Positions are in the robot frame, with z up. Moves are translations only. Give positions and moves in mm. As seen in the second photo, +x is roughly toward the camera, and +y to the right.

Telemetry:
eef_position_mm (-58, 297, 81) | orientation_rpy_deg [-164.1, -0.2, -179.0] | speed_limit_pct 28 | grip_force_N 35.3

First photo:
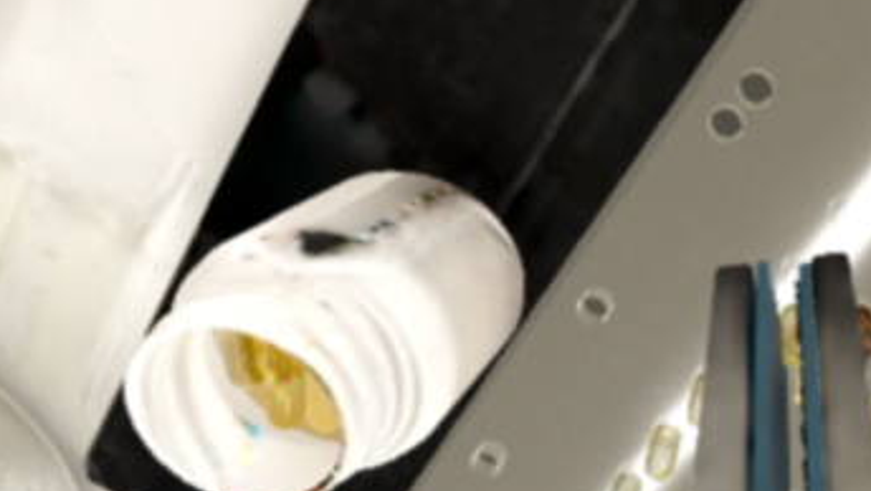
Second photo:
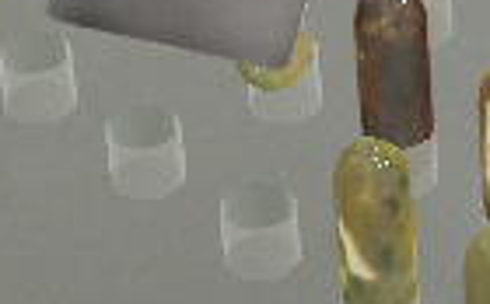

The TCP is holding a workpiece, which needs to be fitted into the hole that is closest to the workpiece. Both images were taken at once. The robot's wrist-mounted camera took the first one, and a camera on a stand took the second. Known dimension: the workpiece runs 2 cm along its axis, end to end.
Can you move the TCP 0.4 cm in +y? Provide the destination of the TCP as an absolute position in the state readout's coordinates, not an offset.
(-58, 301, 81)
